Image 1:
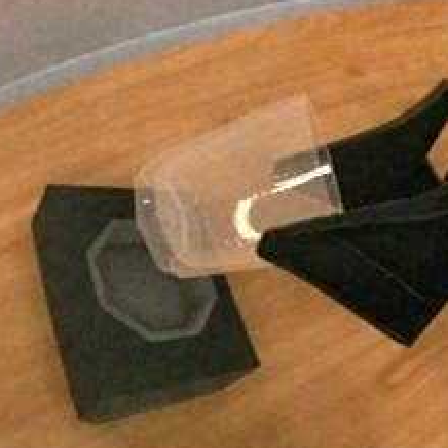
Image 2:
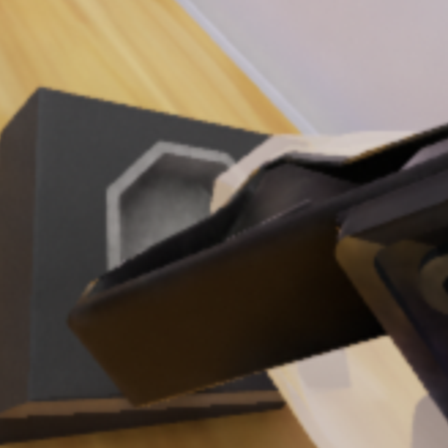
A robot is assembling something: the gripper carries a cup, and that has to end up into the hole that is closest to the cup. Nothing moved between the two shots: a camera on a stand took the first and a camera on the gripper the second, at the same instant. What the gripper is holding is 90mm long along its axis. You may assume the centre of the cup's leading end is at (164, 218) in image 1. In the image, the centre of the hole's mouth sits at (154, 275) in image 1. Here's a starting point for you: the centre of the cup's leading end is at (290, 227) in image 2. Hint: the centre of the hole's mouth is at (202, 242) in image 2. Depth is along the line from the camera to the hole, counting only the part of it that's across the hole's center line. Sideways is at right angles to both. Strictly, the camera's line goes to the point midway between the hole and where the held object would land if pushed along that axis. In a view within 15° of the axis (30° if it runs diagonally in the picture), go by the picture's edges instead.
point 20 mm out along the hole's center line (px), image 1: (171, 256)
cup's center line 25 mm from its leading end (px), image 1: (206, 206)
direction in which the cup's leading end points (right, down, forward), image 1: [-0.93, 0.21, 0.29]
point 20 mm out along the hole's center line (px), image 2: (234, 225)
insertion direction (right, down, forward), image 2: [-0.57, 0.46, 0.68]
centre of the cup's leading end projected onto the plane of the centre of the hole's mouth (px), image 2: (248, 247)
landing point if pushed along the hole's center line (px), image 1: (144, 243)
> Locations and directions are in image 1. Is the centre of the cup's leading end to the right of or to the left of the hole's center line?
left
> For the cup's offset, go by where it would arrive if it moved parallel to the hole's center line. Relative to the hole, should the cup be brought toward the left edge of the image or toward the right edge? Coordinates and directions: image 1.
It should be brought toward the right edge.
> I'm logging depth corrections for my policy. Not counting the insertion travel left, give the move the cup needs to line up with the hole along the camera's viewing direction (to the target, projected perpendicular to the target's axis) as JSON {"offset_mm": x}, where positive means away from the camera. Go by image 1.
{"offset_mm": -13.6}
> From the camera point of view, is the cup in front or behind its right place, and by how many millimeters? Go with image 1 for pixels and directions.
Behind, 13.6 mm
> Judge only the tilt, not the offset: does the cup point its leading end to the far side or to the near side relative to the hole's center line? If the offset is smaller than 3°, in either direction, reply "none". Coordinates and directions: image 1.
near side
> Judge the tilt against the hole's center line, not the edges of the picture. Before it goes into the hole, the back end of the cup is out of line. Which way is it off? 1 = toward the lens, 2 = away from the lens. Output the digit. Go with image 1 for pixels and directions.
2
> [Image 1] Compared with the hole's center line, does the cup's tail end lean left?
no
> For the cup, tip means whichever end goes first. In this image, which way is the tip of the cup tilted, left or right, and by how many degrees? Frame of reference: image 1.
Left, 31 degrees
